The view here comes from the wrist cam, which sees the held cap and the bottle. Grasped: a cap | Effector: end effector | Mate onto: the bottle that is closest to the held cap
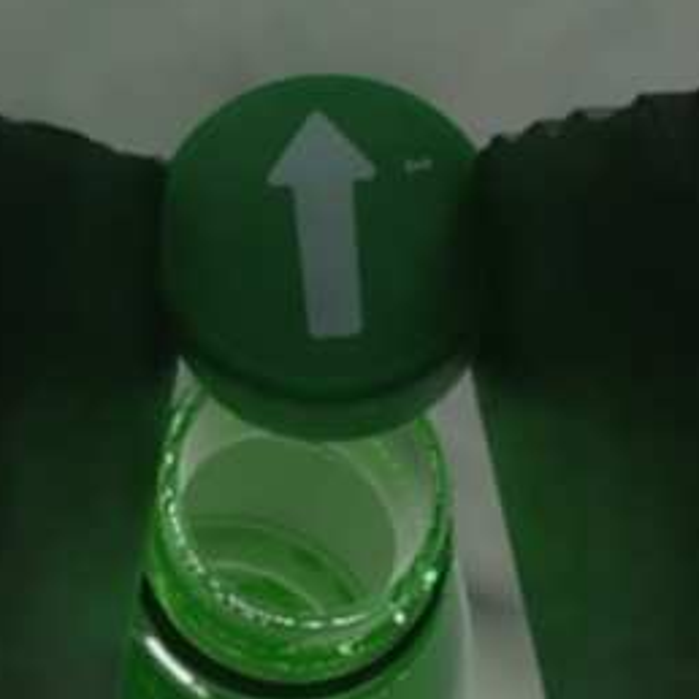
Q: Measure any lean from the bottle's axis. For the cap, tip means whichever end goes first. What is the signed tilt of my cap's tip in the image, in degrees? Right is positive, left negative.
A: 6°

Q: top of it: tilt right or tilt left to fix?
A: right

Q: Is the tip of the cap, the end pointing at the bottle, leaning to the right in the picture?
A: Yes

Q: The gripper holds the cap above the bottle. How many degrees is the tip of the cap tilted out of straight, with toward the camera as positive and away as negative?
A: -10°

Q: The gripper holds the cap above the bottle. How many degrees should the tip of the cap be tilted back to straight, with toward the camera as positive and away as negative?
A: +10°

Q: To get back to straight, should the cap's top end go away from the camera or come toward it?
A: Away

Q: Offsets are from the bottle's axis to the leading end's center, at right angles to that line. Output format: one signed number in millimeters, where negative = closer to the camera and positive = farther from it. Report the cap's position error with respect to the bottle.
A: 16.7

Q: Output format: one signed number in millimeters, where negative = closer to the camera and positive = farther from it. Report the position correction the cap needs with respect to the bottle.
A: -16.7
